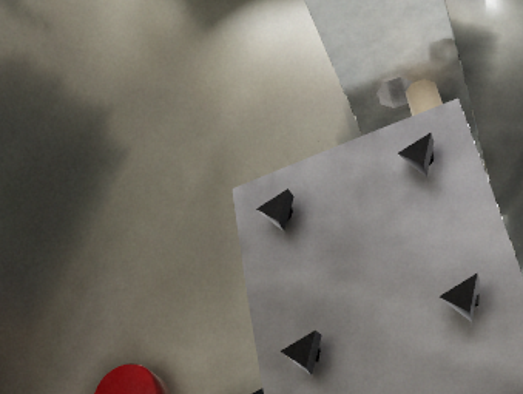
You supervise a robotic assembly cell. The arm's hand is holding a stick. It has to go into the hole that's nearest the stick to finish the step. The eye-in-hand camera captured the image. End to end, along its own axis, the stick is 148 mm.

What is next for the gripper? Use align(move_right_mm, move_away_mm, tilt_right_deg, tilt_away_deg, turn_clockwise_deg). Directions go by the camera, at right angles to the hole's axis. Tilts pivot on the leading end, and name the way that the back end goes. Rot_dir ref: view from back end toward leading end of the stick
align(-7.9, -1.9, 0, 0, 0)
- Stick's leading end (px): [421, 91]
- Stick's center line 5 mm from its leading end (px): [424, 102]
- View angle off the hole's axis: 44°
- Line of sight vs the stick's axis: 44°
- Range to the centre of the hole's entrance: 23.0 cm
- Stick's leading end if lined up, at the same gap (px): [397, 94]
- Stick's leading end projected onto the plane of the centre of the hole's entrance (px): [420, 89]
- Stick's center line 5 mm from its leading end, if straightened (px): [424, 102]
